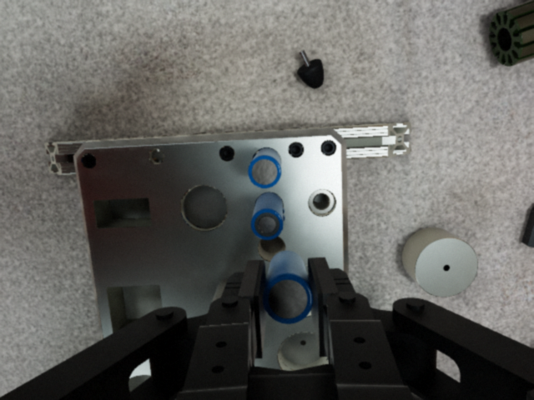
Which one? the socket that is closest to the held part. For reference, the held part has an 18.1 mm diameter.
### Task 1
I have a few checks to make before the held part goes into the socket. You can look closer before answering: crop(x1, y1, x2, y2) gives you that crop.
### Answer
crop(150, 140, 380, 370)
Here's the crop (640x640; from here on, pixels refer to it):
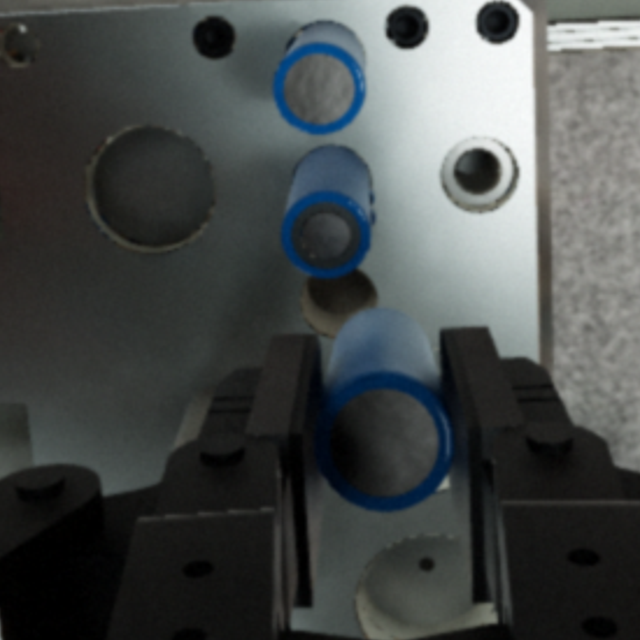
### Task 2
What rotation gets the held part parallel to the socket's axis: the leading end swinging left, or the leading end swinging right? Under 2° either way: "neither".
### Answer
neither
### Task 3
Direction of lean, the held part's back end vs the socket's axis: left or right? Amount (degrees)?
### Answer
1° left
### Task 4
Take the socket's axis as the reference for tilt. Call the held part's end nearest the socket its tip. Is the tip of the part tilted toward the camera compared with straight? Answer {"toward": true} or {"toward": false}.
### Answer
{"toward": false}
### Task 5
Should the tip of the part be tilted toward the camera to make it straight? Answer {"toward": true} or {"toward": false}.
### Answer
{"toward": true}
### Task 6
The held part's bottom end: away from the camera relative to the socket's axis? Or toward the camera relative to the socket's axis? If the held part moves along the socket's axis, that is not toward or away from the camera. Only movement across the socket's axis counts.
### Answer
toward
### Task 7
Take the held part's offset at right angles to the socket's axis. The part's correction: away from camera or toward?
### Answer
Away from the camera.
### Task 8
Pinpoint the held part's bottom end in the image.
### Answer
[381, 355]
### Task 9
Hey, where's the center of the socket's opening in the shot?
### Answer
[338, 301]
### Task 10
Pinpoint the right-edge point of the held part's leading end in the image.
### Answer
[430, 355]
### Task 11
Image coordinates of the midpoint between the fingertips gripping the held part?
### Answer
[382, 412]
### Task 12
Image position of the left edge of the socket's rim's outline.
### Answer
[300, 302]
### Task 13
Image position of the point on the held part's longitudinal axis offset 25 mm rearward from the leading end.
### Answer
[382, 382]
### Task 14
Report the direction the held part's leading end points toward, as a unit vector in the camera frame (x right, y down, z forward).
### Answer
[0.05, 0.00, 1.00]
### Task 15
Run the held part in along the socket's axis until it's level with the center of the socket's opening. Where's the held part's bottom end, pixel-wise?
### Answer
[374, 256]
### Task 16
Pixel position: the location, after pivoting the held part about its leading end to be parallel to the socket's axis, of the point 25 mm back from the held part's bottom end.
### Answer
[385, 411]
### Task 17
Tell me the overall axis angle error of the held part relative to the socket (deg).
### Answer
11
